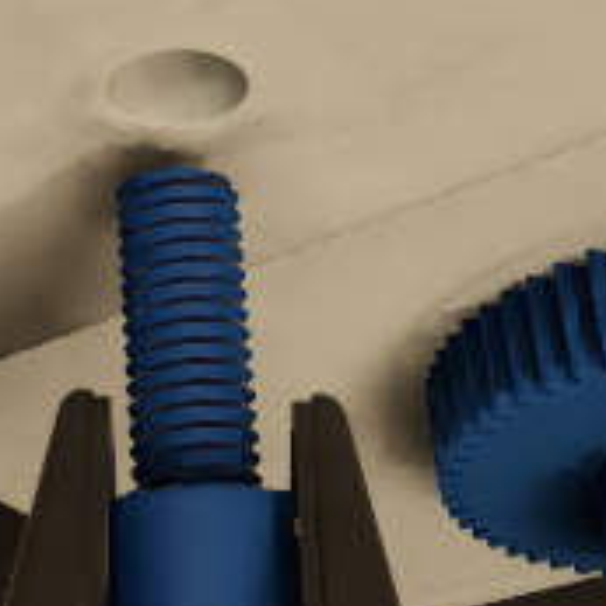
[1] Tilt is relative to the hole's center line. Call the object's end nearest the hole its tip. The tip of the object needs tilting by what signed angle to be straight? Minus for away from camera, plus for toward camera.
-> -9°
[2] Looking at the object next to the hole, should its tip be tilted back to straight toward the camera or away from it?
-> Its tip should be tilted back away from the camera.
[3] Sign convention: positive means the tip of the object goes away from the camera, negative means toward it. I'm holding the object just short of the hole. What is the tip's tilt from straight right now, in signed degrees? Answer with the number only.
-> -9
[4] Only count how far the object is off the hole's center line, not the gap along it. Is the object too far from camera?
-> Yes
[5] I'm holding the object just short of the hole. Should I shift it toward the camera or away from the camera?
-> I should shift it toward the camera.
